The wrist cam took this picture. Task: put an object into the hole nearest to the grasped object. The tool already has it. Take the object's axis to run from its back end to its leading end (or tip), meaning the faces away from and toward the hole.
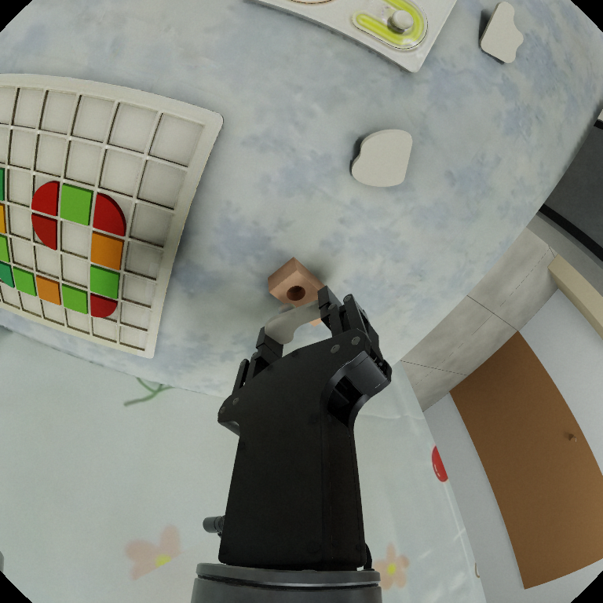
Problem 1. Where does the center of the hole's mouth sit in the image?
(296, 293)
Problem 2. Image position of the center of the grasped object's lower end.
(286, 307)
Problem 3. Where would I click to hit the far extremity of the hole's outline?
(297, 300)
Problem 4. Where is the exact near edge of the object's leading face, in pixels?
(285, 301)
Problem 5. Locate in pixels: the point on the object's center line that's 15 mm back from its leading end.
(289, 323)
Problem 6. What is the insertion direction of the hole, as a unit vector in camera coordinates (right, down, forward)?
[-0.15, -0.65, 0.74]
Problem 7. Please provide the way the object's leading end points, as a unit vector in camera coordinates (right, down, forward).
[-0.16, -0.66, 0.73]
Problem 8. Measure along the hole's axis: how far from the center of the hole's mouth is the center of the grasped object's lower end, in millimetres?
16 mm
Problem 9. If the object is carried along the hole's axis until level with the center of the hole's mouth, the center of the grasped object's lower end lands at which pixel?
(284, 292)
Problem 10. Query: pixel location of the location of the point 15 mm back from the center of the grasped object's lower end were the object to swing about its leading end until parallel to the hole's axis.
(289, 323)
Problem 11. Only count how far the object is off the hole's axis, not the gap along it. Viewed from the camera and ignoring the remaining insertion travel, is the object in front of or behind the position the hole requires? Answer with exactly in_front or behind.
in_front
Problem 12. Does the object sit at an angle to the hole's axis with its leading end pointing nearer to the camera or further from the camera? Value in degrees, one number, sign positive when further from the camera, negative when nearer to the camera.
-1
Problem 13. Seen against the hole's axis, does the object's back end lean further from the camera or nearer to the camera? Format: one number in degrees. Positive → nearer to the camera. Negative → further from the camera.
-1
